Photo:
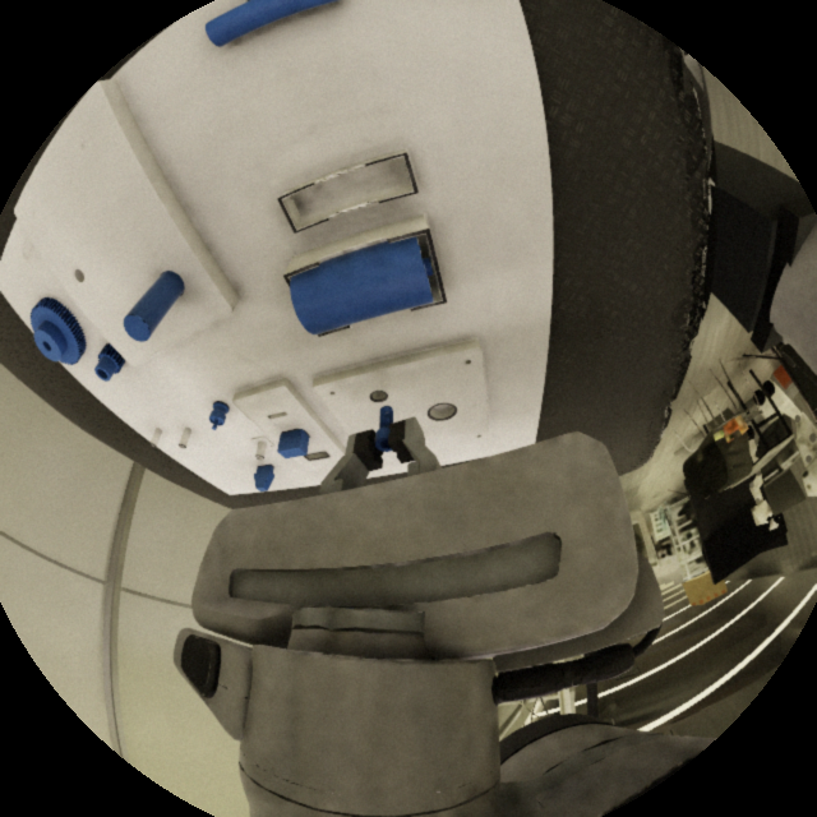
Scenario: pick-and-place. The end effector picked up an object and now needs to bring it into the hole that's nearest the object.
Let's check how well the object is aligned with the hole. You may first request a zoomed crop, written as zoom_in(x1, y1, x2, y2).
zoom_in(330, 350, 460, 480)
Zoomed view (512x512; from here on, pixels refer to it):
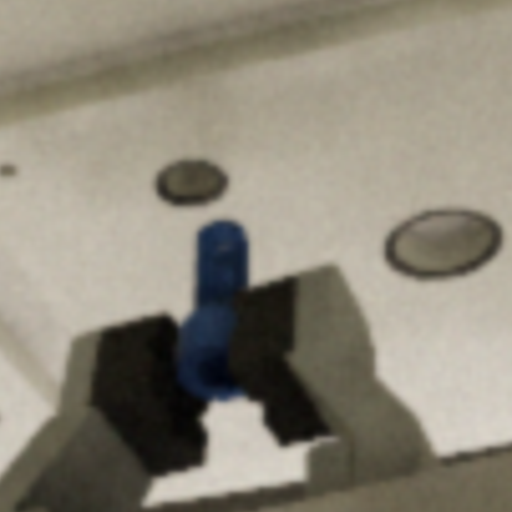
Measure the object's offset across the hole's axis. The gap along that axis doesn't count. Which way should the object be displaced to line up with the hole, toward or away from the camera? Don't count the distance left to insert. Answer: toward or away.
away
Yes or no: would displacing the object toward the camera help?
No
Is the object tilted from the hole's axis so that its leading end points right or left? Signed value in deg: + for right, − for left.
1
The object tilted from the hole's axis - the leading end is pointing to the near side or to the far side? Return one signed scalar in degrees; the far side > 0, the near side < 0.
10
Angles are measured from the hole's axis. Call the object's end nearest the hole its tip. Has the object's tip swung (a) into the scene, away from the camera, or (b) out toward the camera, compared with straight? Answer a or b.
a
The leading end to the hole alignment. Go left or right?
Left
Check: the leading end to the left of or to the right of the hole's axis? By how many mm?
4.8 mm right
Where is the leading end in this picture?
(221, 238)
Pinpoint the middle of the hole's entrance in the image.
(191, 184)
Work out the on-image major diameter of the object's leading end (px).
52
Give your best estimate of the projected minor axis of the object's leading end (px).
37
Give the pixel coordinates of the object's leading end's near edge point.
(222, 219)
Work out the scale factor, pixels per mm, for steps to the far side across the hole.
3.8
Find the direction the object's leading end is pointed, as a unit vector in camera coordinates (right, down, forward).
[-0.05, -0.68, 0.73]
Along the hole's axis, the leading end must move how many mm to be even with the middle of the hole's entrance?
16.6 mm
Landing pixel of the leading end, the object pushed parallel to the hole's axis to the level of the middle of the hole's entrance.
(219, 159)
